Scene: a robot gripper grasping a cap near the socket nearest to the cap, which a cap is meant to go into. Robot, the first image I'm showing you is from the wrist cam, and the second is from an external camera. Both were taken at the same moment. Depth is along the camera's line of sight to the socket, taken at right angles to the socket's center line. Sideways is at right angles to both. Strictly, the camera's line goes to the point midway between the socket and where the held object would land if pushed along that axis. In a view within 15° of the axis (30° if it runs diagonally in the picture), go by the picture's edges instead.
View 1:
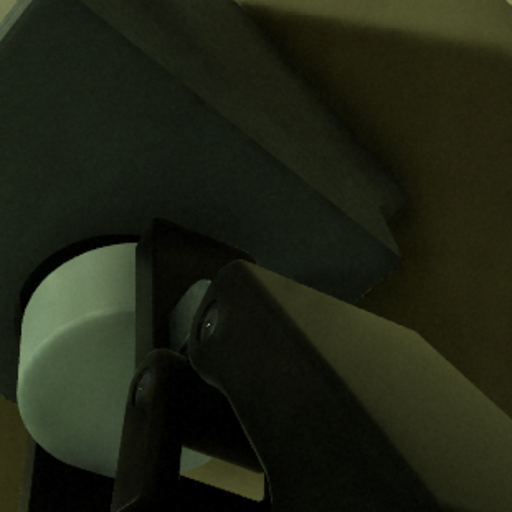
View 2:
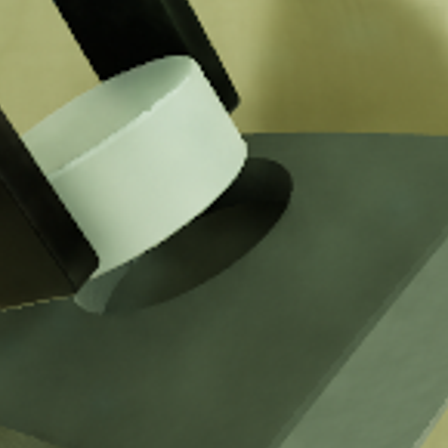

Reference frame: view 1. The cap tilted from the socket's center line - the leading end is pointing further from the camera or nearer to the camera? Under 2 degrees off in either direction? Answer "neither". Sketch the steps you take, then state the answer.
If it were straight, the cap would be seen about 37° from end-on
It's seen about 41° from end-on
Its tail end leans 41 - 37 = 4° further from the camera, so its leading end points nearer to the camera
Answer: Nearer
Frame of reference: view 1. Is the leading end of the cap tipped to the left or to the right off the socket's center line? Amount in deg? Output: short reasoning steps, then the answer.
Leading end at [135, 333]
10 mm back along its center line: [137, 368]
If it were straight, that would be at [135, 365]
The difference has a component of 2.1 px to the right
At about 5.34 px/mm, that's 2.1 / 5.34 = 0.4 mm
Its tail end leans asin(0.4 / 10) = 2° that way, so its leading end points to the left
Answer: Left, 2 degrees
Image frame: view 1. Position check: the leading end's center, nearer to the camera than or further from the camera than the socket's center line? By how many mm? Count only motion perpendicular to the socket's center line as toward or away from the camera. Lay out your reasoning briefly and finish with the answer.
View 1: leading end at [135, 333], socket at [121, 327]
View 2: leading end at [132, 208], socket at [177, 229]
Let g be the gap along the axis, d the offset away from view 1's camera, and s the offset to the right in view 1
s ≈ 2.8 mm
In view 1 it looks 1.2 mm out along the axis: 0.59 g + 0.81 d - 0.01 s = 1.2
In view 2 it looks 7.4 mm out along the axis: 0.9 g + 0.41 d + 0.14 s = 7.4
Solving: g = 10.6 mm, d = -6.2 mm
Answer: Nearer, 6.2 mm
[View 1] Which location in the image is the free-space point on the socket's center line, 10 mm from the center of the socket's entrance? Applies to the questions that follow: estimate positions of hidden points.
[121, 356]
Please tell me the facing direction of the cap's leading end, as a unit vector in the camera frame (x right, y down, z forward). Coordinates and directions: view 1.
[-0.02, -0.59, 0.81]
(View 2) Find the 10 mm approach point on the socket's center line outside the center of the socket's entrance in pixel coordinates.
[151, 187]
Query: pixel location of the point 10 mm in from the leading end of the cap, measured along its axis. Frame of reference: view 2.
[101, 163]
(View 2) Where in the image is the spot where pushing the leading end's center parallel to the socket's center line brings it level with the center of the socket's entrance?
[161, 253]
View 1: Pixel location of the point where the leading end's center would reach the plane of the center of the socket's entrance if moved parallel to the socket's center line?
[134, 302]
